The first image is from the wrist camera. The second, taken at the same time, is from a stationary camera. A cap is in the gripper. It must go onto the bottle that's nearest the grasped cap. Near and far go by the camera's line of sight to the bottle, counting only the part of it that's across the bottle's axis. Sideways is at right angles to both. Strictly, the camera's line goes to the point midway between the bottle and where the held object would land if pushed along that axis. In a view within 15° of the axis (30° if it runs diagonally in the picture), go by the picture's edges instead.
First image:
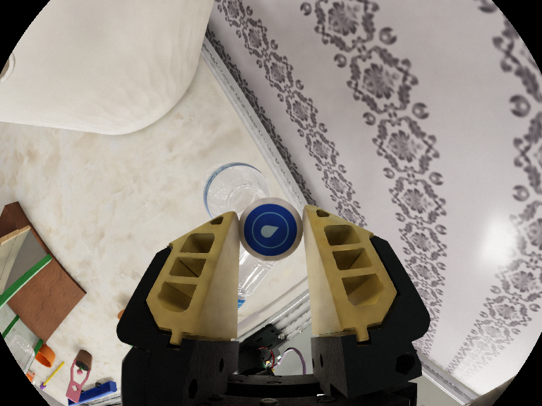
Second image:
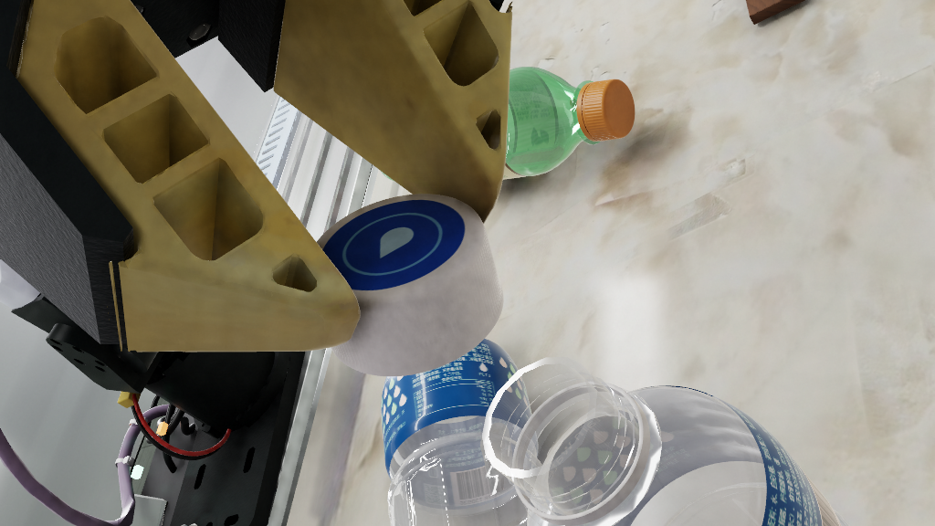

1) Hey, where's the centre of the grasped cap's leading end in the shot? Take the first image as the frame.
(271, 226)
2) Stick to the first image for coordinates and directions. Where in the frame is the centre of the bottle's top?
(252, 208)
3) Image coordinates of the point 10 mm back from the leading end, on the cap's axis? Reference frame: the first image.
(270, 228)
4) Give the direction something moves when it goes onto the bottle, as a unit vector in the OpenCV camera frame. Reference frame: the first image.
[-0.35, -0.18, 0.92]
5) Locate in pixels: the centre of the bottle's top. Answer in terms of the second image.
(537, 415)
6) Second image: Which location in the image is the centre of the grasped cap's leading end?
(415, 313)
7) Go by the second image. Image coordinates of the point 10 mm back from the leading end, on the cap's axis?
(400, 267)
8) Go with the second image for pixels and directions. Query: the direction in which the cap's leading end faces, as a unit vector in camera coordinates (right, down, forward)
[0.22, 0.79, 0.58]
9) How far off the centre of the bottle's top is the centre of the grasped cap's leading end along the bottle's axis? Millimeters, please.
36.6 mm
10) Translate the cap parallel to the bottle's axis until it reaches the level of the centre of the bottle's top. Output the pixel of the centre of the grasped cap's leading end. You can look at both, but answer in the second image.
(530, 413)
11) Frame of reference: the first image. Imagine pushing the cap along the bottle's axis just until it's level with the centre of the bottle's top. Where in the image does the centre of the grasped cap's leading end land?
(252, 210)
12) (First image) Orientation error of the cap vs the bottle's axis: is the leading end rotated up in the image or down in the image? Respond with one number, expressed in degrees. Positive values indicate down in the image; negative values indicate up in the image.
+10.4
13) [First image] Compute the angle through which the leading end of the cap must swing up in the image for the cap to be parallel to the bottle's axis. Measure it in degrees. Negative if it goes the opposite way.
+10.4
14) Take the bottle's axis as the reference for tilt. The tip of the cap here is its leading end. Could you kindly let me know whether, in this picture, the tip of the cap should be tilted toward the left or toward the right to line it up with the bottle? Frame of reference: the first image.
The tip should be tilted toward the left.
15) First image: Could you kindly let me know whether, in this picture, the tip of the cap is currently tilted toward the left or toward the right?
The tip is tilted toward the right.
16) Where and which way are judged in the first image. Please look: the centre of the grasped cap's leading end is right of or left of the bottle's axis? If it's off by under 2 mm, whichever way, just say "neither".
neither
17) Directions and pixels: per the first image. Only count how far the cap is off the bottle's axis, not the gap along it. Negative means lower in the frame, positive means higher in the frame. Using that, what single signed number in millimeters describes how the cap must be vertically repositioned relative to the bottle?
+1.8 mm
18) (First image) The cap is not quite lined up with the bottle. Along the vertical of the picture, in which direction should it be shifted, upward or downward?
Upward
